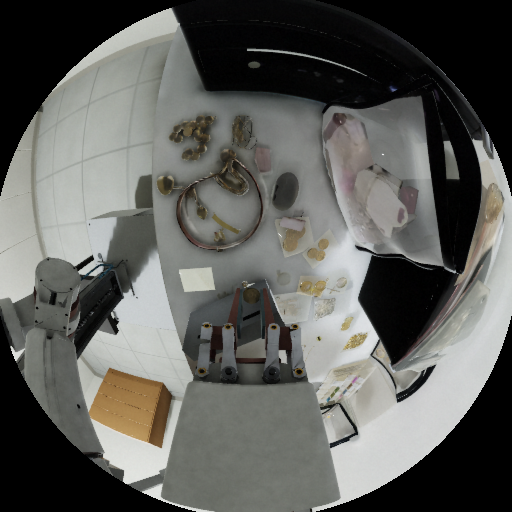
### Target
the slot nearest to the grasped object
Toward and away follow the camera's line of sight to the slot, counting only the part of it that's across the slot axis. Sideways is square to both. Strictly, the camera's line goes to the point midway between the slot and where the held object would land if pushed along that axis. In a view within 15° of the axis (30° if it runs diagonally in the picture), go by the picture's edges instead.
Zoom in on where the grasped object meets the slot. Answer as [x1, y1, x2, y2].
[220, 250, 320, 350]
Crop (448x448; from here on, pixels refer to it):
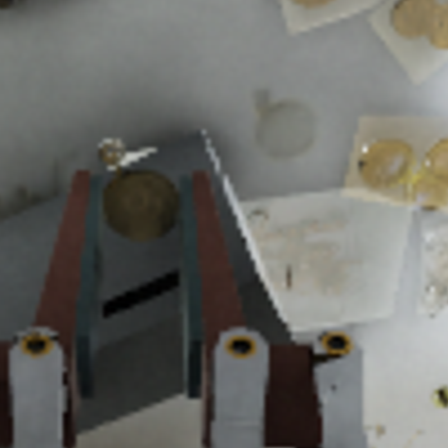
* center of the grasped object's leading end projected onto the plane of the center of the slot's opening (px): [176, 269]
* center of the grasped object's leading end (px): [158, 238]
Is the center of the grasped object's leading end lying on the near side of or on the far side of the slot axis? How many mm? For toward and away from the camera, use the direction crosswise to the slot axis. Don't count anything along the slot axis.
1.6 mm to the far side
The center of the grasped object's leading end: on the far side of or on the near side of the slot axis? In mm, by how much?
1.6 mm to the far side
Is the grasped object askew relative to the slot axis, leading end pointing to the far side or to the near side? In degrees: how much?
7° to the near side
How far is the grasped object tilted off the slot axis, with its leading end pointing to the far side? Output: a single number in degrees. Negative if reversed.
-7
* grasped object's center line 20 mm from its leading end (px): [125, 178]
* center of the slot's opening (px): [144, 292]
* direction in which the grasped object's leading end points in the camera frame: [0.42, 0.87, 0.26]
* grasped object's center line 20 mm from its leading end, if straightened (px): [125, 183]
